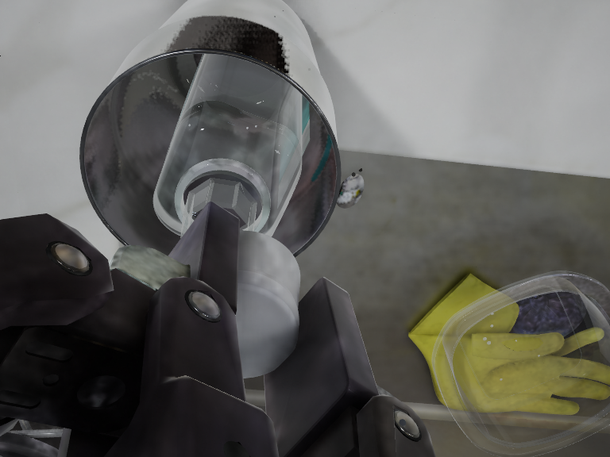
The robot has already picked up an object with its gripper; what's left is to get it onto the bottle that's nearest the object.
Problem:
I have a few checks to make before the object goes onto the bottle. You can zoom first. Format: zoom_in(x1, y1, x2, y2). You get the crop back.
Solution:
zoom_in(60, 140, 330, 410)
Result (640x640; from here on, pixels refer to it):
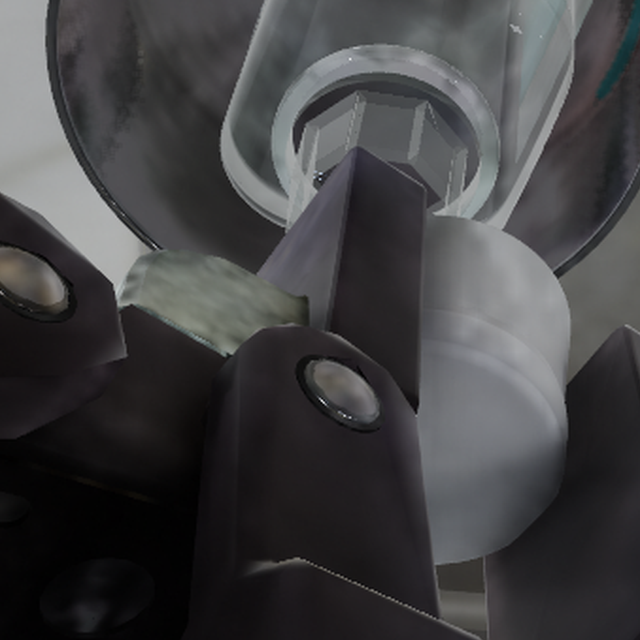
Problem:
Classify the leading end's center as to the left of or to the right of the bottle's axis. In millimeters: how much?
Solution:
7.7 mm right
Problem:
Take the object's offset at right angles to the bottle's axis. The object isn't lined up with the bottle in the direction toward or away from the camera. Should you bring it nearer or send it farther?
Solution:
Farther
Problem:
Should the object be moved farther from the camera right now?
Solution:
Yes
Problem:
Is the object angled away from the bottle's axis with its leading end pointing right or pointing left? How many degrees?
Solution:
1.4° right
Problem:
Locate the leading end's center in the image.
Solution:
[440, 321]
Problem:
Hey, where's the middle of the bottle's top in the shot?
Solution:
[372, 219]
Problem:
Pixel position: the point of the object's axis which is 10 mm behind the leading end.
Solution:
[429, 392]
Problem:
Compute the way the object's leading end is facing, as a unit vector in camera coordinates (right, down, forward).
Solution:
[0.02, -0.54, 0.84]
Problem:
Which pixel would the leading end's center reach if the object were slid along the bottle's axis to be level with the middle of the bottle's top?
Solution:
[454, 198]
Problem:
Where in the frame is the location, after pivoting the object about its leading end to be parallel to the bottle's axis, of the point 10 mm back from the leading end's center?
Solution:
[432, 393]
